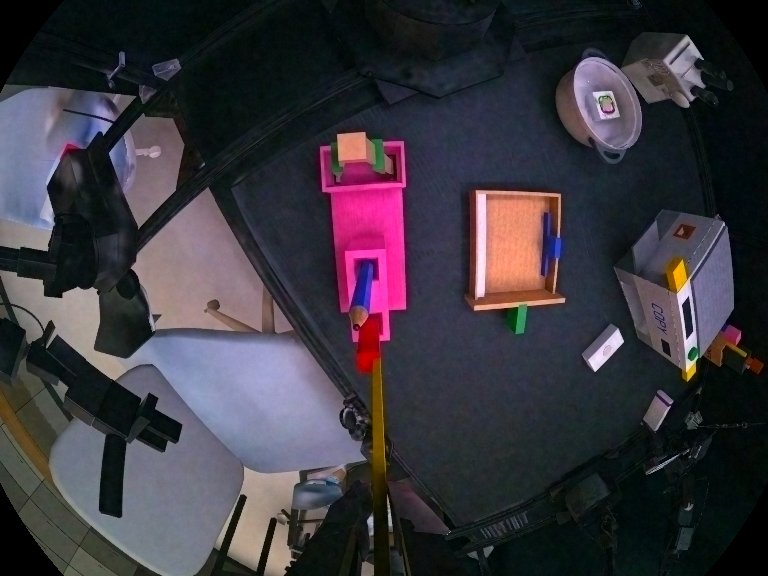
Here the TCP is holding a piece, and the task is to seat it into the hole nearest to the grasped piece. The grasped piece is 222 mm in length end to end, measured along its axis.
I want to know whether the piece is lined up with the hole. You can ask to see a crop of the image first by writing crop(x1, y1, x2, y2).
crop(320, 280, 420, 380)
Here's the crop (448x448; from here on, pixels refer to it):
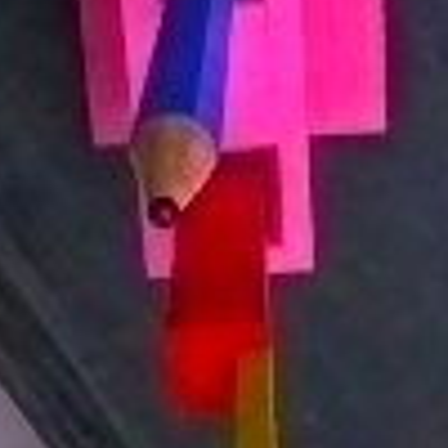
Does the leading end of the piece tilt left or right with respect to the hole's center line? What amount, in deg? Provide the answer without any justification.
1° left
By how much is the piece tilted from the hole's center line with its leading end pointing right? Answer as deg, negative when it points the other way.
-1
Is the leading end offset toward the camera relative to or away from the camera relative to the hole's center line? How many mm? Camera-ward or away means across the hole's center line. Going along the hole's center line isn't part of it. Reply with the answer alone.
3 mm toward
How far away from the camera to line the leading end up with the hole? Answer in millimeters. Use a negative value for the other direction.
3
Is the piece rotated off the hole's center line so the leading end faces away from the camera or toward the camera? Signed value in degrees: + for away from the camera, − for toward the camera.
1
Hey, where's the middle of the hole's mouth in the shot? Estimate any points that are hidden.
(224, 199)
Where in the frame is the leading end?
(224, 209)
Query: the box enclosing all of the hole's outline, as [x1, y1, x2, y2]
[165, 145, 282, 250]
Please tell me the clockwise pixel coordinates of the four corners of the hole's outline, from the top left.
(165, 151), (276, 145), (282, 246), (174, 250)
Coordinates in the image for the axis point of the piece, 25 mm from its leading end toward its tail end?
(222, 267)
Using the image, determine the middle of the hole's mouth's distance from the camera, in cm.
26.5 cm
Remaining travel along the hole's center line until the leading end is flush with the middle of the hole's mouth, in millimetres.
12 mm
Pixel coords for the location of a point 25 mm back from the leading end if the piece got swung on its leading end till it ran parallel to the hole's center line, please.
(220, 270)
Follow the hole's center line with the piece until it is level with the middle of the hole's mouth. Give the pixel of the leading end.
(226, 184)
